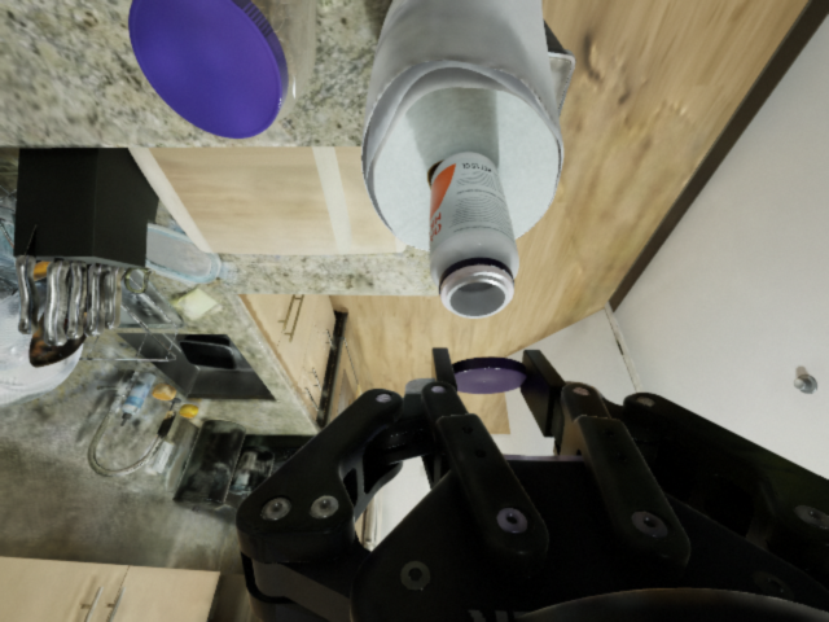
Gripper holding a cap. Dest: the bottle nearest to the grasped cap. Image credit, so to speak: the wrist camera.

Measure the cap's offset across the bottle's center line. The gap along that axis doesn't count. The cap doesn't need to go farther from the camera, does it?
No, it doesn't.
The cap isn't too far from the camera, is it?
Yes, it is.
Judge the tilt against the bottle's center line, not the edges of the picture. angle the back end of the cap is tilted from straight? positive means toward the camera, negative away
-8°
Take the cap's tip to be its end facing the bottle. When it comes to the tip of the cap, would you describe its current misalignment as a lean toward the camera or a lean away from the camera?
Toward
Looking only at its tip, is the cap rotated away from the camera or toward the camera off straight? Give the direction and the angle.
Toward the camera, 8°
